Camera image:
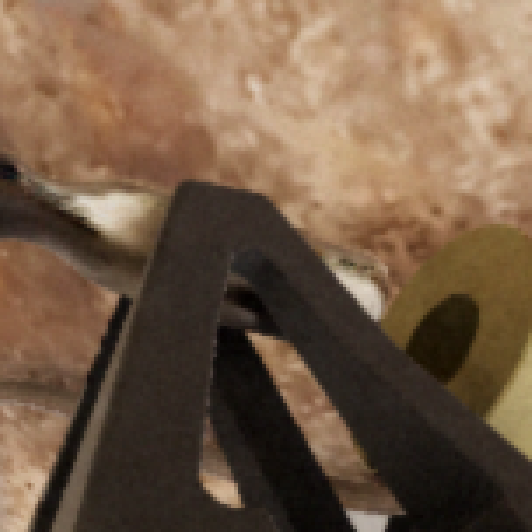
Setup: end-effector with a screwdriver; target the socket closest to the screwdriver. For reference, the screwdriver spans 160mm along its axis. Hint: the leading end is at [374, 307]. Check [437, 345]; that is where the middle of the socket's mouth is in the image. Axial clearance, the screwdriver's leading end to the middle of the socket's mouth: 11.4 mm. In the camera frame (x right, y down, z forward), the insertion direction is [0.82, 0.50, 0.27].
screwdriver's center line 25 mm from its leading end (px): [231, 267]
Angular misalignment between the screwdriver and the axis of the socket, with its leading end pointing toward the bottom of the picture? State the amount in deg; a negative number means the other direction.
-14
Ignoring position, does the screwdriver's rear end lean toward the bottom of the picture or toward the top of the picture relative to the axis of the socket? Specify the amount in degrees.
down, 14°
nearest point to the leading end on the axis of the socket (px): [384, 313]
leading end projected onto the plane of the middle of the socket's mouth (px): [426, 338]
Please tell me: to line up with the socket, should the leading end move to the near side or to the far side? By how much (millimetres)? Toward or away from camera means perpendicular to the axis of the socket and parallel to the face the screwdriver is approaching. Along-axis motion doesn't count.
near side, 4.3 mm
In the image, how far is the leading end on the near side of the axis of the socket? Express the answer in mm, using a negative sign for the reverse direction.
-4.3
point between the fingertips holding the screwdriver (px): [194, 233]
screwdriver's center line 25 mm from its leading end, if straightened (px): [248, 231]
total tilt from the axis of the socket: 14°
